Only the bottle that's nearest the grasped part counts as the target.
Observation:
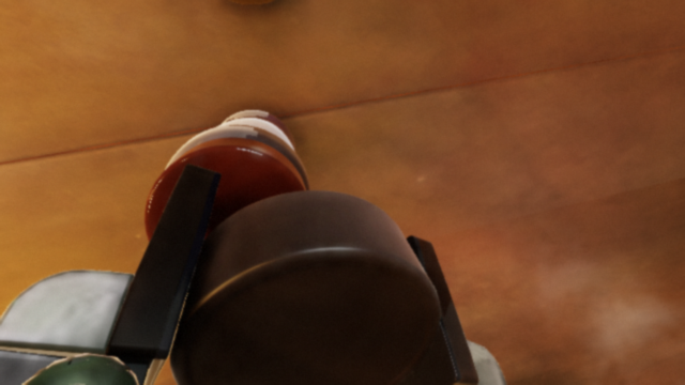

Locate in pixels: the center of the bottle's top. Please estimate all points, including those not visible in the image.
[231, 226]
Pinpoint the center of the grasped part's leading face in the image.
[305, 280]
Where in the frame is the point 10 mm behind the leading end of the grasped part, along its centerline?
[311, 315]
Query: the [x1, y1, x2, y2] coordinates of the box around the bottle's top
[143, 146, 311, 295]
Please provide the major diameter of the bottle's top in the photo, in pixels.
168
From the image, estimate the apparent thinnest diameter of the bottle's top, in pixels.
148
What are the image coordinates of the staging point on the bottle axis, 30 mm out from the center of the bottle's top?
[208, 299]
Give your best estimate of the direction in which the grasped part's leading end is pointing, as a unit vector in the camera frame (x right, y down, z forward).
[-0.21, -0.50, 0.84]
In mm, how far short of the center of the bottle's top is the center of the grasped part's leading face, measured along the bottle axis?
13 mm
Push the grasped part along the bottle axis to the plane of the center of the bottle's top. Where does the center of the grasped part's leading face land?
[301, 253]
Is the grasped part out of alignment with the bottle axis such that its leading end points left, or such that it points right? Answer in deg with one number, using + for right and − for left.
-3
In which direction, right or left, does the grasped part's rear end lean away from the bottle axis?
right
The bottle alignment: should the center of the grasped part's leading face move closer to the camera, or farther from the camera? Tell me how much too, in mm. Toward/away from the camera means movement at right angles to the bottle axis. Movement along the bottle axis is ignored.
7 mm closer
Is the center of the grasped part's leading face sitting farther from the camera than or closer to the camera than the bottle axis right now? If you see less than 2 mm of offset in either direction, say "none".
farther
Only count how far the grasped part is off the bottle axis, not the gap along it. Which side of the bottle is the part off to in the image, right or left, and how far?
Right, 18 mm
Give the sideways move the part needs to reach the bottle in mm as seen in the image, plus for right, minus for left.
-18 mm
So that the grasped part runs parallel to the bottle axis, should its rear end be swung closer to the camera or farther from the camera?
closer
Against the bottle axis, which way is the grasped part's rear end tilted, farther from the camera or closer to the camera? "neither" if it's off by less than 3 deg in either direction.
farther
